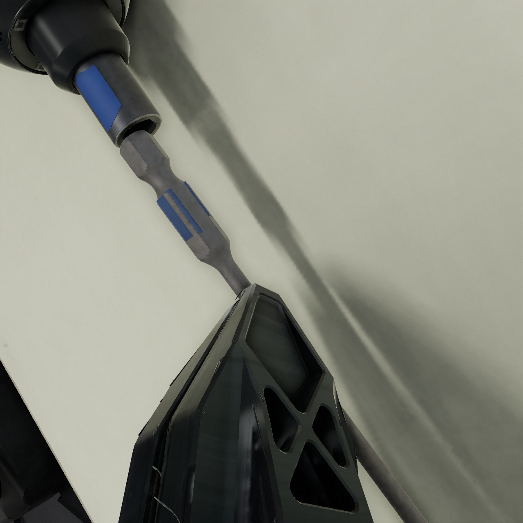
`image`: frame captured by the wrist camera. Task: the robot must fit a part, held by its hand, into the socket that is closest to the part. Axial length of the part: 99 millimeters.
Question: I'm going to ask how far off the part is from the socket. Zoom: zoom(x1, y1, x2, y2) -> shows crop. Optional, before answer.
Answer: zoom(30, 80, 220, 270)
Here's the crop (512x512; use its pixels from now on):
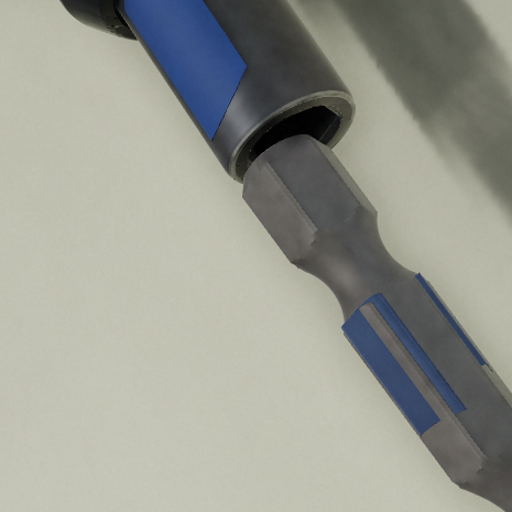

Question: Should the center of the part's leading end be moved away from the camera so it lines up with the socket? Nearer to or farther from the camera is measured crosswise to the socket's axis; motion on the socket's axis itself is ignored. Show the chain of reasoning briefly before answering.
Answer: Leading end at (277, 159), socket at (295, 140)
Gap along the axis ≈ 1.1 mm
Pushed straight in, it lands at (268, 146)
Its miss has a component of 9.9 px toward the camera
Scale that way ≈ 6.34 px/mm
Offset = 9.9 / 6.34 = 1.6 mm
=> yes

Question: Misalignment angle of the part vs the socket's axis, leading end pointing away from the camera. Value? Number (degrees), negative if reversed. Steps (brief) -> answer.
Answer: If it were straight, the part would be seen about 66° from end-on
It's seen about 69° from end-on
Its rear end leans 69 - 66 = 3° away from the camera, so its leading end points toward the camera
=> -3
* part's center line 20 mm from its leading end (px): (449, 393)
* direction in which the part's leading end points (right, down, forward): [-0.60, -0.80, 0.02]
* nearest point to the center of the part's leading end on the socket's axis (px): (304, 153)
